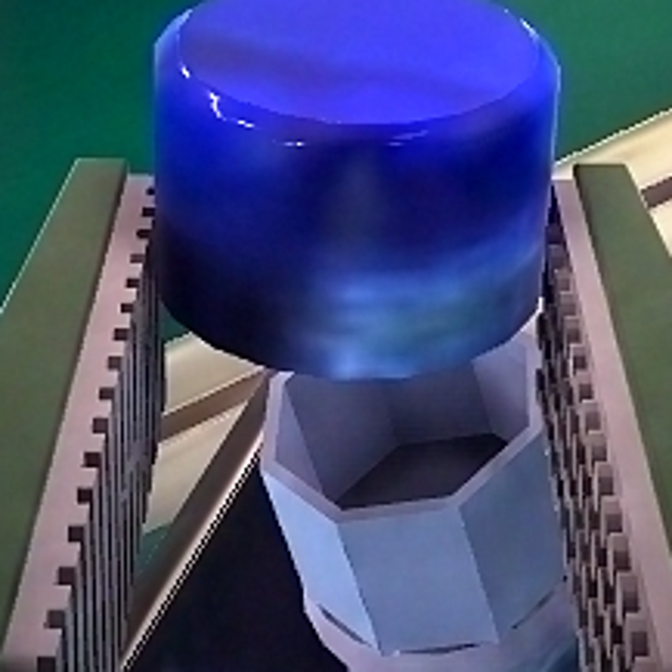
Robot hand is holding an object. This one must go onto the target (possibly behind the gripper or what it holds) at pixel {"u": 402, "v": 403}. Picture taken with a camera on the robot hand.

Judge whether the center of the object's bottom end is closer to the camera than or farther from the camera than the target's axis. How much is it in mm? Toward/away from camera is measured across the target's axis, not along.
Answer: 4.4 mm closer

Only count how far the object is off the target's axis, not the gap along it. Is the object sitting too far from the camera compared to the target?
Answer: No

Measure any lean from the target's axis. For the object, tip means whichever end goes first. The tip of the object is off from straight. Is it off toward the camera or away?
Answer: toward
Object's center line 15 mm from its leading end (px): x=354, y=111
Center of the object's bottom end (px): x=347, y=266
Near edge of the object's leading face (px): x=390, y=379
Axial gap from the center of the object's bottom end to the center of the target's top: 21.1 mm
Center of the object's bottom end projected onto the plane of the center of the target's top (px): x=403, y=439
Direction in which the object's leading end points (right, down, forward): [-0.03, 0.95, 0.31]
